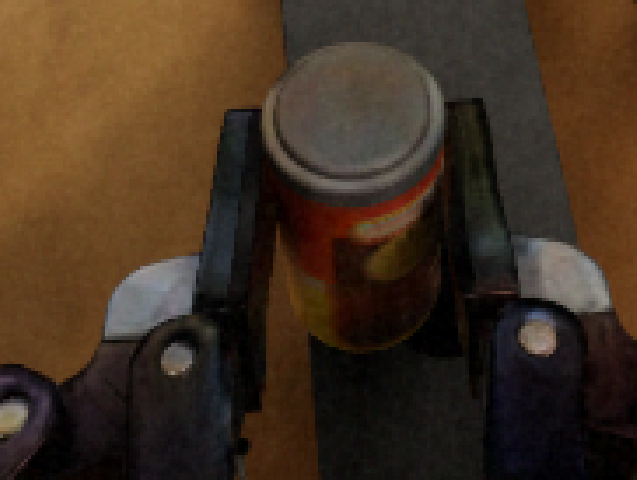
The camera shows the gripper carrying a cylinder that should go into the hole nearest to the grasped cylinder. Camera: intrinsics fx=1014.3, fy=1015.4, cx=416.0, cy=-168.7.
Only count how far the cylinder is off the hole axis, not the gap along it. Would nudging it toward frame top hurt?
No

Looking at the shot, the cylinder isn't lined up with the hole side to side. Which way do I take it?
Right

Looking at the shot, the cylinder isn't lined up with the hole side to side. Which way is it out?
Left

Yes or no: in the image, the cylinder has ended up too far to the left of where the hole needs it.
Yes

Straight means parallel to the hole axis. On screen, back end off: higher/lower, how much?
Higher, 18°

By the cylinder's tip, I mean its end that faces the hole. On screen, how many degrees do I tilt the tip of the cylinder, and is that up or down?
18°, up
